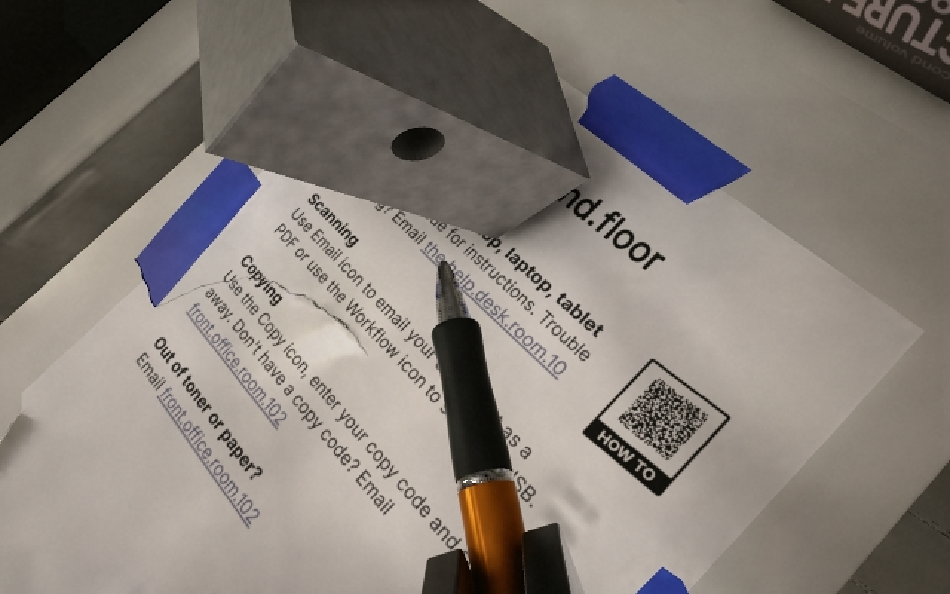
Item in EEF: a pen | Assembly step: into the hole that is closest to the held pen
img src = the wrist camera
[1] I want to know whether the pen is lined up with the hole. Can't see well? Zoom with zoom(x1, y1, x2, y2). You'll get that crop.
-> zoom(180, 110, 610, 540)
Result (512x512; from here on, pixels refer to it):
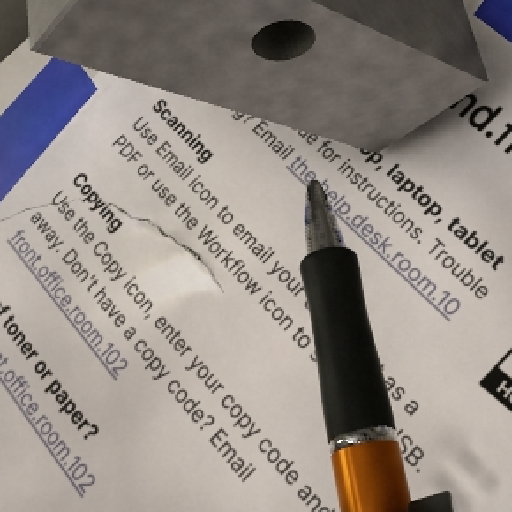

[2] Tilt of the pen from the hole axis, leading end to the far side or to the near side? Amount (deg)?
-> Far side, 6 deg

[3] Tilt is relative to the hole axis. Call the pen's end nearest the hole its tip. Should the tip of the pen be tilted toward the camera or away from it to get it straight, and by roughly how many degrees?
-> Toward the camera, 6°

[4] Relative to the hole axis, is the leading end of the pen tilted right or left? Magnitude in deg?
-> Right, 1 deg

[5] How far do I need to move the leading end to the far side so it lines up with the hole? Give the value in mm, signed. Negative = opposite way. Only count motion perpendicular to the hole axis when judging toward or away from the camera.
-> -3.9
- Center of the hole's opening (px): (283, 41)
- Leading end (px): (313, 182)
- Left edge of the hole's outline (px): (251, 47)
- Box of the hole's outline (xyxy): [251, 20, 315, 60]
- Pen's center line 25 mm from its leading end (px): (334, 291)

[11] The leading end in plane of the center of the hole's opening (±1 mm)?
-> No
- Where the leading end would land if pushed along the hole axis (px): (286, 51)
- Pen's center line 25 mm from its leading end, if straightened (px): (336, 295)
